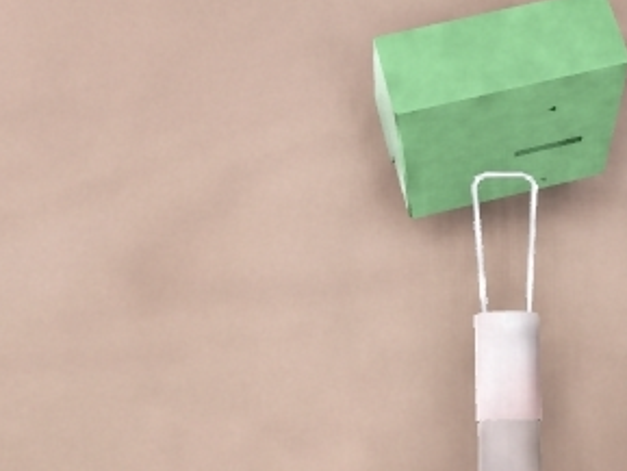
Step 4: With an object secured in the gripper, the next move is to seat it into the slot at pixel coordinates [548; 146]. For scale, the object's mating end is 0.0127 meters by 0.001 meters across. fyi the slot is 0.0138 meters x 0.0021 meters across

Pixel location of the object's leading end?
[503, 171]
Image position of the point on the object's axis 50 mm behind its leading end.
[510, 430]
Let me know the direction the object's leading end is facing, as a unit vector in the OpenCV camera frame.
[-0.02, -0.98, 0.20]
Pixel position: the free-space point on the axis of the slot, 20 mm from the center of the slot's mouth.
[578, 236]
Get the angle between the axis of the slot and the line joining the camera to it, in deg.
62°
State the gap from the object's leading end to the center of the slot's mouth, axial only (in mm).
2.0 mm
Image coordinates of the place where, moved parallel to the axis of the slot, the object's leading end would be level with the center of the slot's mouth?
[501, 163]
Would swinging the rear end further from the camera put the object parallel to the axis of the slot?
no
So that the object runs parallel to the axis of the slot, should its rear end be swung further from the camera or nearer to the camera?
nearer
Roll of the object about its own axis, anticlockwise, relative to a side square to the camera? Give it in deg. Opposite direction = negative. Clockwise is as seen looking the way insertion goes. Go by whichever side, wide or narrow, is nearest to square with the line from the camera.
-4
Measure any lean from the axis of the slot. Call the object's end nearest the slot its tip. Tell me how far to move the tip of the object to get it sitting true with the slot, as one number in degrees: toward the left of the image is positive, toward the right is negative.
15°
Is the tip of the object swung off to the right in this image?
Yes.
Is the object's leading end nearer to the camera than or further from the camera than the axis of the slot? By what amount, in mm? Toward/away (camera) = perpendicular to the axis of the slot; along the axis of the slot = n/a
further, 0.2 mm
